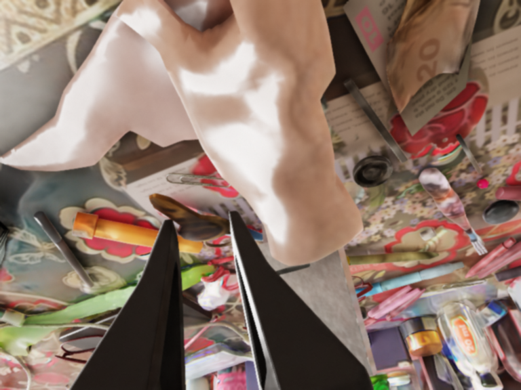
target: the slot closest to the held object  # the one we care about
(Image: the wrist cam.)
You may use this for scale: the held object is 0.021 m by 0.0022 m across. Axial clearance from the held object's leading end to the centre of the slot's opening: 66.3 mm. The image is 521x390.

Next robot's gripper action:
Move the held object 10 mm to the right and 2 mm toward the top of the picture. Then push it straight in.
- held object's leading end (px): [229, 244]
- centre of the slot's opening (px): [292, 268]
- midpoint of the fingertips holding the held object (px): [202, 224]
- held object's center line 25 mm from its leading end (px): [201, 226]
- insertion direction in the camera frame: [0.35, 0.39, 0.85]
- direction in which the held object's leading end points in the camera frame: [0.37, 0.39, 0.85]
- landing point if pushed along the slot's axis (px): [276, 274]
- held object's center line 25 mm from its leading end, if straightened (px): [201, 226]
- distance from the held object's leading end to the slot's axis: 10 mm
